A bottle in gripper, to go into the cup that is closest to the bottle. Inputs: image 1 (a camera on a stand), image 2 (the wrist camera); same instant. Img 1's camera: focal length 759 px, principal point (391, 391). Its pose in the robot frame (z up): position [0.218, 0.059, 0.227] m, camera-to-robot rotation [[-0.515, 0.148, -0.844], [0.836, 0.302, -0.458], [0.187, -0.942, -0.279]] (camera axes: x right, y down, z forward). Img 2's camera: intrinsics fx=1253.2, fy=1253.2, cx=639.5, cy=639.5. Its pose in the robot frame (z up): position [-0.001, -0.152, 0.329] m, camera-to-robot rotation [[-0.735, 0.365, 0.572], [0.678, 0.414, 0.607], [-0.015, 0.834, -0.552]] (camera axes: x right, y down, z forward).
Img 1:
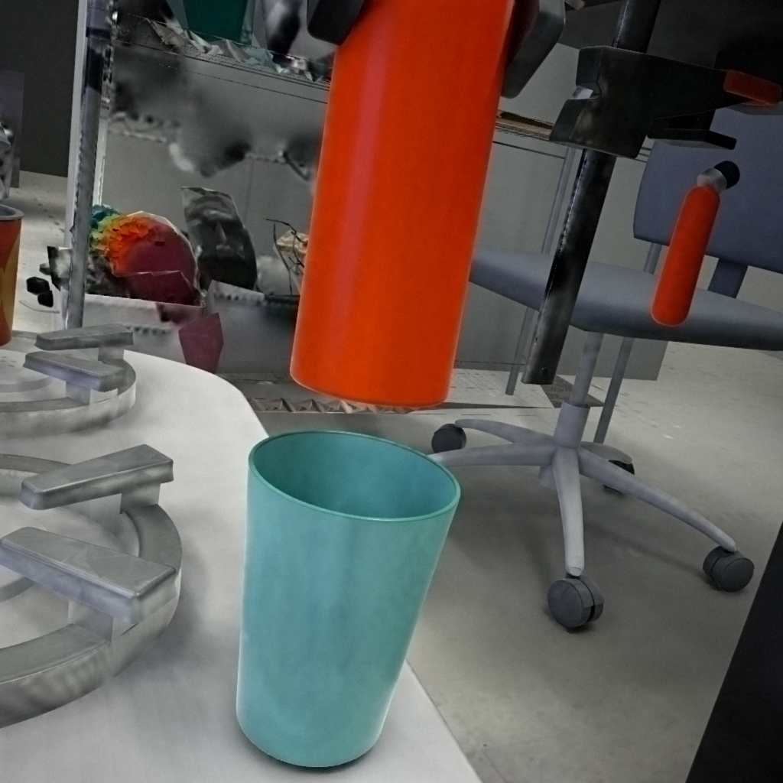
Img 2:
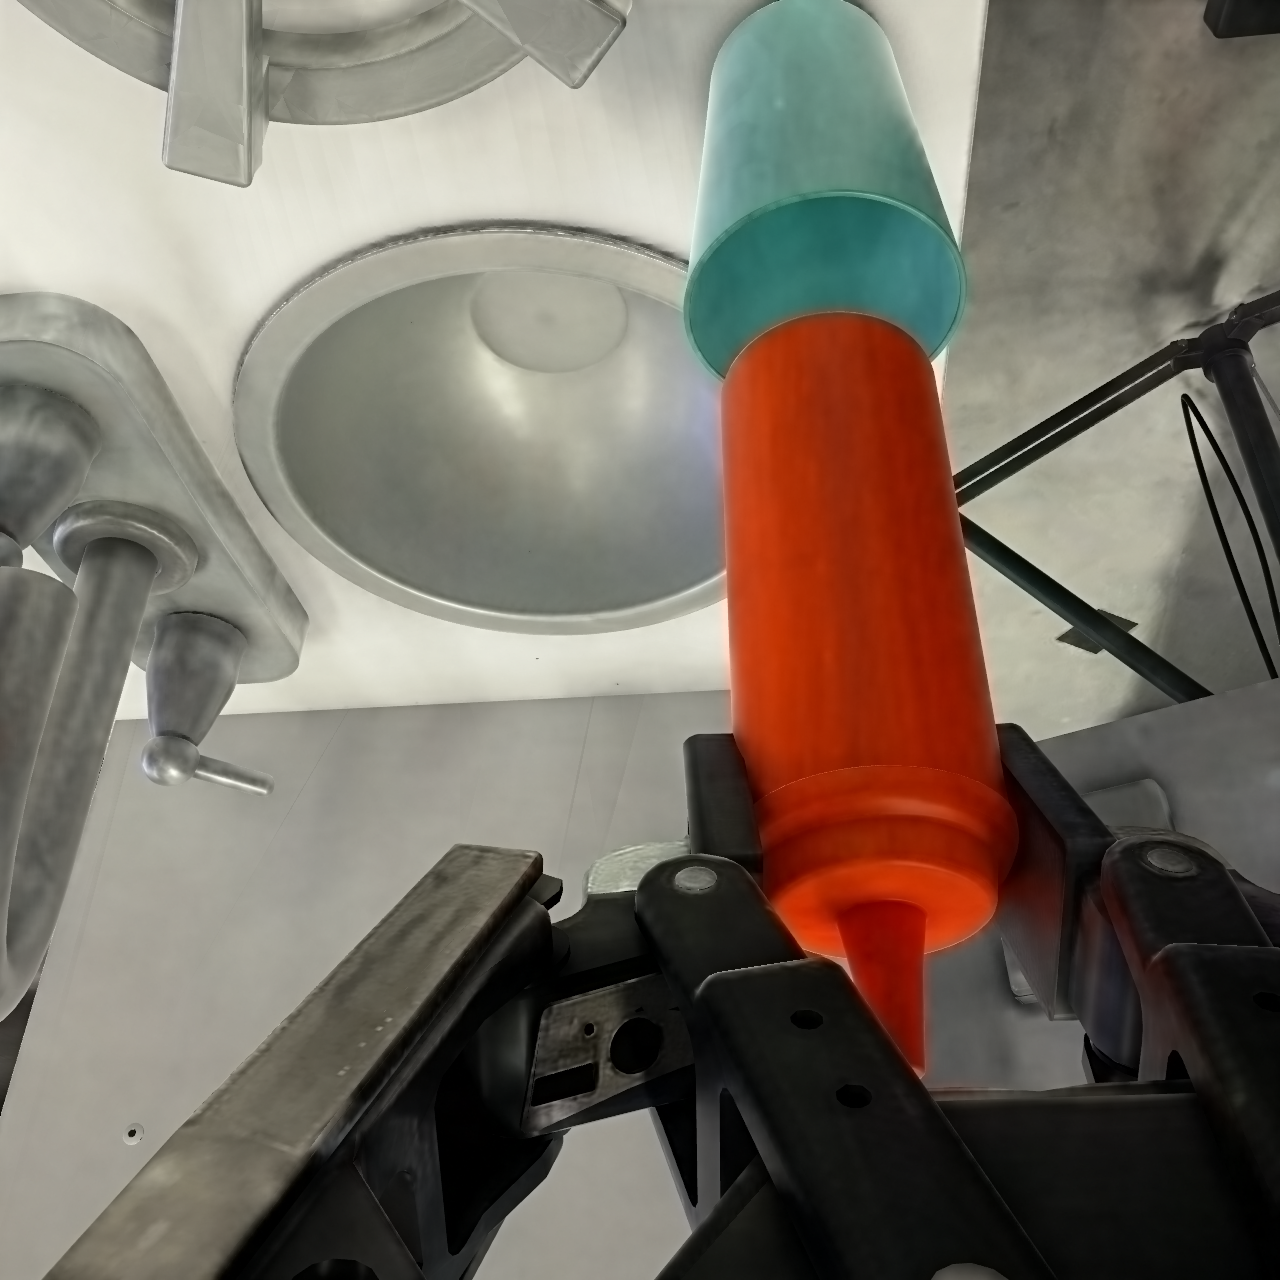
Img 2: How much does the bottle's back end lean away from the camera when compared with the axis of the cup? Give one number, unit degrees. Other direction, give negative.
-4
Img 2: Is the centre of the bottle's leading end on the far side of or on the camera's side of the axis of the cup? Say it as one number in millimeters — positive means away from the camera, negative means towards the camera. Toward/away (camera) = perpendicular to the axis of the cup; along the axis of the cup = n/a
0.0
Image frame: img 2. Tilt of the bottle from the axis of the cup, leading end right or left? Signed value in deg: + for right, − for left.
0
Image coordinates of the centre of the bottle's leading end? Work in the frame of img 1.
(368, 386)
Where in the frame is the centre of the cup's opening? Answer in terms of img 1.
(356, 469)
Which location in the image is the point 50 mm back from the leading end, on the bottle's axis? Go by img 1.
(405, 152)
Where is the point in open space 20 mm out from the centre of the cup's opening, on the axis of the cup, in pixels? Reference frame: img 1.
(372, 386)
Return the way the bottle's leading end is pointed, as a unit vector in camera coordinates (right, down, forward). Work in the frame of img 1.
[-0.16, 0.96, 0.21]
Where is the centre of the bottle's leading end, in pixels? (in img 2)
(826, 394)
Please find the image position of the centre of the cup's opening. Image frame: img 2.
(823, 310)
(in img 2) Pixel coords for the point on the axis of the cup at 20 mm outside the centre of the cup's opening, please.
(831, 394)
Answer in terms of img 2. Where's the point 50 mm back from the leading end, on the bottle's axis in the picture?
(851, 633)
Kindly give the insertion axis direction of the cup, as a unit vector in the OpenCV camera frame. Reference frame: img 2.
[0.01, -0.83, 0.55]
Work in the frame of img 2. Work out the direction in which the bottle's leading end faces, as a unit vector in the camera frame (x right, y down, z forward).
[0.02, -0.79, 0.61]
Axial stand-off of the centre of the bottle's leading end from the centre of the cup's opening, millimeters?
19.9 mm
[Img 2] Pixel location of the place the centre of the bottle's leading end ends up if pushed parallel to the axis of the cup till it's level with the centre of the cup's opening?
(818, 311)
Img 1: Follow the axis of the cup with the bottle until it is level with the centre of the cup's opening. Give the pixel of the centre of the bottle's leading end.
(352, 469)
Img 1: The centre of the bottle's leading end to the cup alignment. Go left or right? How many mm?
right, 0.7 mm
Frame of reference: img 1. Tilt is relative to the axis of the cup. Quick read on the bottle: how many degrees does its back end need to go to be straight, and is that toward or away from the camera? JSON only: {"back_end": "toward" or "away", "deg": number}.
{"back_end": "toward", "deg": 4}
